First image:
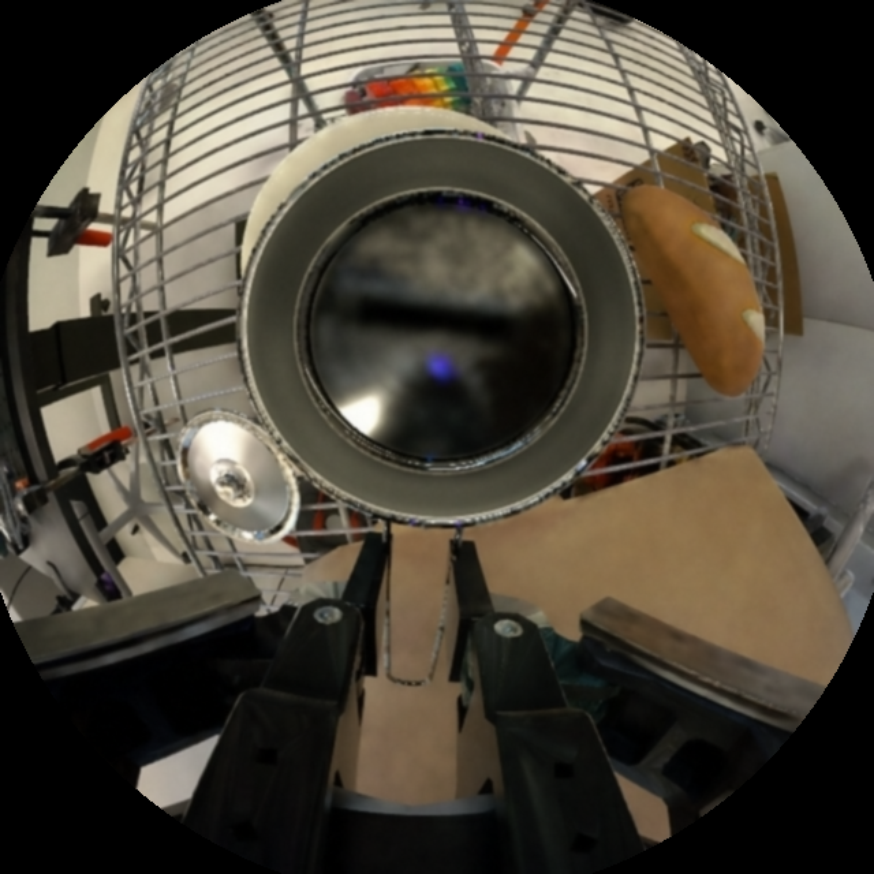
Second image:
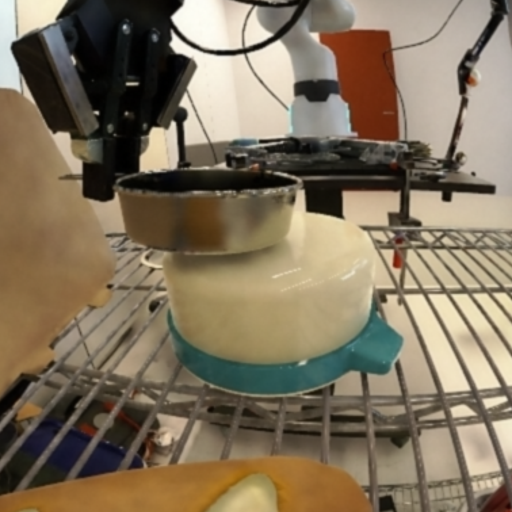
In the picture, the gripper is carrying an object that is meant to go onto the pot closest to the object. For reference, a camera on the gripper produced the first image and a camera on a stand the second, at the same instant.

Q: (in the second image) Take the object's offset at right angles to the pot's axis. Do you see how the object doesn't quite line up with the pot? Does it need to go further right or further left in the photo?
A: It needs to go further right.
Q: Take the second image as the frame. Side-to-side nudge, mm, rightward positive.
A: 32 mm
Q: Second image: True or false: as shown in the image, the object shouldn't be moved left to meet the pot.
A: True
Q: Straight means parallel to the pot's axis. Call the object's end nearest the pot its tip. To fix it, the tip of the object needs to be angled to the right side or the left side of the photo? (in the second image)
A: It needs to be angled to the right side.
